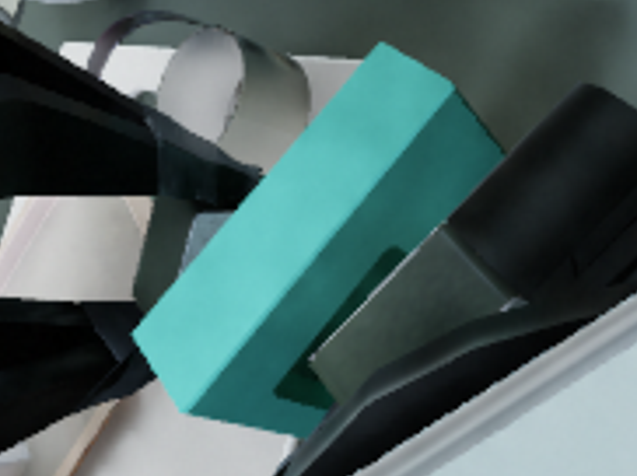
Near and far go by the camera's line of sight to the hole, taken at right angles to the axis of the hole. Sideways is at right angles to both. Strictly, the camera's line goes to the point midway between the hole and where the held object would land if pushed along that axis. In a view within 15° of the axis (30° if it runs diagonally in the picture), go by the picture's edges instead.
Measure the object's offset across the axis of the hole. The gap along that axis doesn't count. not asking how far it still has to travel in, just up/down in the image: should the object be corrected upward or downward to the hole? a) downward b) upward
a
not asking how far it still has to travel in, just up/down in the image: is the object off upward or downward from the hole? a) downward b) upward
b
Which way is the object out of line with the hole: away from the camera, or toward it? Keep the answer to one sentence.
It is out of line toward the camera.
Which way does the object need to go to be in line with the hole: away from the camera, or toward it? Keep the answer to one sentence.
It needs to go away from the camera.
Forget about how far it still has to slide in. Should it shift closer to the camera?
No
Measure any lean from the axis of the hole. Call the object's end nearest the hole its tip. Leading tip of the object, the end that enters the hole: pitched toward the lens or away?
Toward the lens
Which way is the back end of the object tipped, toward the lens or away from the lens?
Away from the lens
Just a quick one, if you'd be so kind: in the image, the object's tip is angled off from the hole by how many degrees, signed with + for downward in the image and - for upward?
-5°
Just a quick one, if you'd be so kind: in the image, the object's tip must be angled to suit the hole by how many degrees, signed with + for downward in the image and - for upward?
+5°
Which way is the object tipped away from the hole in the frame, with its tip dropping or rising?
rising
